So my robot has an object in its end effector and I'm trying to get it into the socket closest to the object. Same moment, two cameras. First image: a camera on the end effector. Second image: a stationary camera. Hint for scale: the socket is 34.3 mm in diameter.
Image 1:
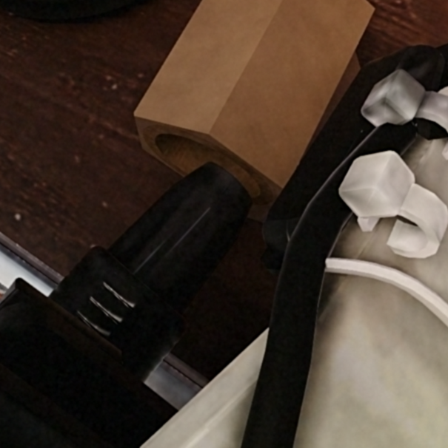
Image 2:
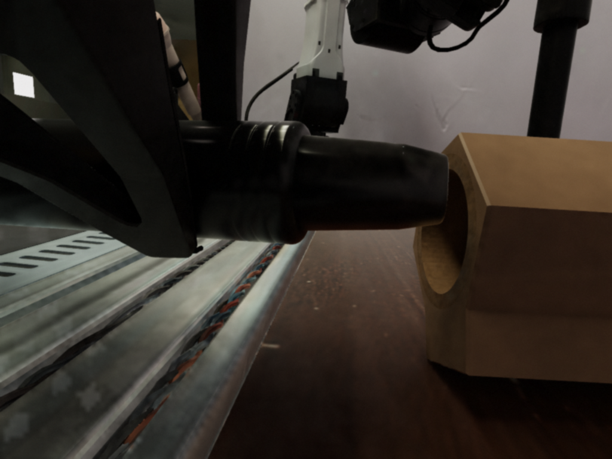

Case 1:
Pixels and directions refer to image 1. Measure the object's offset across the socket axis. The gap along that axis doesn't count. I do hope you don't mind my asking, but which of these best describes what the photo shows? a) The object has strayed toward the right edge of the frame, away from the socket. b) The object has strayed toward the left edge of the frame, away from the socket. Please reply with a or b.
a
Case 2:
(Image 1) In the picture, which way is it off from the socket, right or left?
right
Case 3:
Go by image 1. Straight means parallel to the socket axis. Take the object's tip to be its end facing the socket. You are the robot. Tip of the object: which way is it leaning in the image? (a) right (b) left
a
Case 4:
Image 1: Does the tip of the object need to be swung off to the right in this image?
No.
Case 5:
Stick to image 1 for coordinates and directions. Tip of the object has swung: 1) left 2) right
2
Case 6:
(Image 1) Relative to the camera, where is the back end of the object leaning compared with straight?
Away from the camera
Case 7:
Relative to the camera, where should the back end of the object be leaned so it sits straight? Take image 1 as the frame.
Toward the camera
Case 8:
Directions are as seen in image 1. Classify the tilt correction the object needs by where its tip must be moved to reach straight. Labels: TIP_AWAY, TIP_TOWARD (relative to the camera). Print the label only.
TIP_AWAY
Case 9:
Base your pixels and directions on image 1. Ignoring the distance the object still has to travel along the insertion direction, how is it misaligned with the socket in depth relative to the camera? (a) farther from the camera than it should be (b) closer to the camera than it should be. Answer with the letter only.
b
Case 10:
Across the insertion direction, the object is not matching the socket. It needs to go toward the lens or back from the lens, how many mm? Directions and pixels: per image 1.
Back from the lens, 14 mm.
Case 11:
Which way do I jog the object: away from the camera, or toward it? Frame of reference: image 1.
away
